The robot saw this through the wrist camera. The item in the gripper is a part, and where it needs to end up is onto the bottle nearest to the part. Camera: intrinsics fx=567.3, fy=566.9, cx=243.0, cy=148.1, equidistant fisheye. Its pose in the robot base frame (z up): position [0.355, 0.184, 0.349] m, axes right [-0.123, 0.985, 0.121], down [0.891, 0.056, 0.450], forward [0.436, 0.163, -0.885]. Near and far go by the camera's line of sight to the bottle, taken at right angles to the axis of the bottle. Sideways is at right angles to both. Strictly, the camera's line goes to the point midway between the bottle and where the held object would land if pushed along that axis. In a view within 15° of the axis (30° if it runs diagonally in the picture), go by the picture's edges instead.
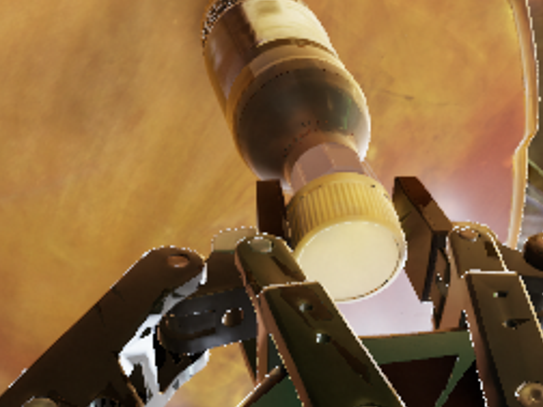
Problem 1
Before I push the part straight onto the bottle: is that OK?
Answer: No. Swing the part's back end 7° right, pivoting on its leading end. Shift the part 3 mm right and 2 mm to the far side. Then guide it straight on.
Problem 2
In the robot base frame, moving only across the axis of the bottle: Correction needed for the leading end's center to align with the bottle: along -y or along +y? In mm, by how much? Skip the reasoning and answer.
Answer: 4 mm +y
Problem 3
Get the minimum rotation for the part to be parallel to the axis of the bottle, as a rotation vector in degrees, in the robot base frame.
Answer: [-5, -4, 0]
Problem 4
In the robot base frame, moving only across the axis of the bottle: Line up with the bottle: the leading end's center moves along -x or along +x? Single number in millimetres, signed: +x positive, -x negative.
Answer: 0
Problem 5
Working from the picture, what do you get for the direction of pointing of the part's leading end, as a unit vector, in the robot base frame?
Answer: [-0.07, 0.09, -0.99]
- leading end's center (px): [338, 219]
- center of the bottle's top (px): [342, 203]
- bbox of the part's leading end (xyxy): [282, 171, 392, 261]
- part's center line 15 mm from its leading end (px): [346, 253]
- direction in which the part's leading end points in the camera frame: [-0.02, -0.51, 0.86]
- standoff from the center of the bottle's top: 9 mm
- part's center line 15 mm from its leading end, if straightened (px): [352, 250]
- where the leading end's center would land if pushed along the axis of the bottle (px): [330, 203]
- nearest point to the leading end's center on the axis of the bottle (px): [350, 219]
